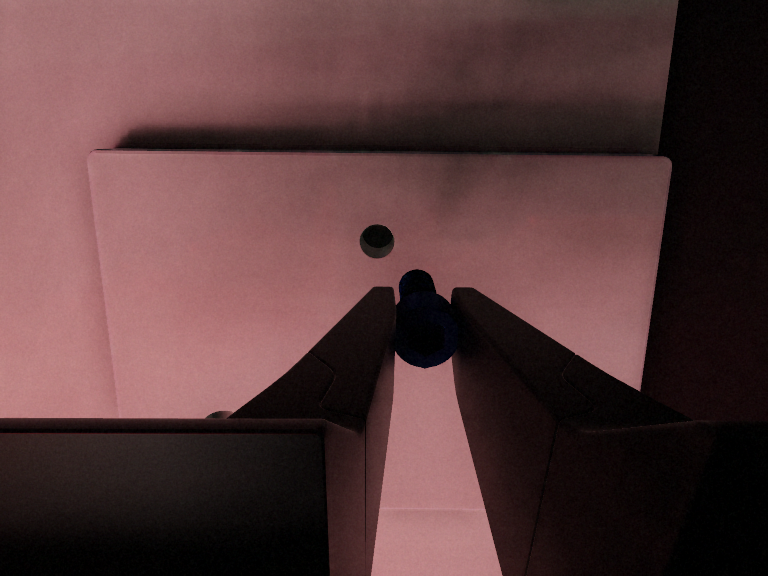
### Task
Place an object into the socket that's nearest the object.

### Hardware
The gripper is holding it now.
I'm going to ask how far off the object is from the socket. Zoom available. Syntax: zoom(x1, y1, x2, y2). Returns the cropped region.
zoom(290, 190, 480, 380)
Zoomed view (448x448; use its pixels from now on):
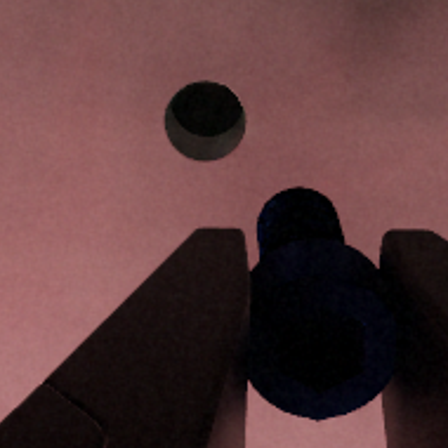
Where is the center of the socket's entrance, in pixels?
[205, 121]
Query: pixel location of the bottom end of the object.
[297, 224]
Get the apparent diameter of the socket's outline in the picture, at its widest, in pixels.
80
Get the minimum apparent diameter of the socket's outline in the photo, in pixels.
79
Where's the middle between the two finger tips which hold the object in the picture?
[299, 286]
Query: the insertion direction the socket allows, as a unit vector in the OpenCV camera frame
[0.01, -0.26, 0.97]
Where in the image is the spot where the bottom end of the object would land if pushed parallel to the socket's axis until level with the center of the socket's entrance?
[288, 177]
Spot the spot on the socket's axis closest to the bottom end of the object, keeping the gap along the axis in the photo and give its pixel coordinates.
[201, 160]
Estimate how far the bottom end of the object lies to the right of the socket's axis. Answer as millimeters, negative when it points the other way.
9
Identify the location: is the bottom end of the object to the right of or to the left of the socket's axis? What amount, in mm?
9 mm right
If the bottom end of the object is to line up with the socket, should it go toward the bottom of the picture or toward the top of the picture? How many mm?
6 mm up
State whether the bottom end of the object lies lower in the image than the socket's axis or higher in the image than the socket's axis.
Lower
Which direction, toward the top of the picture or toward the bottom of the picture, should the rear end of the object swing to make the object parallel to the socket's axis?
Up
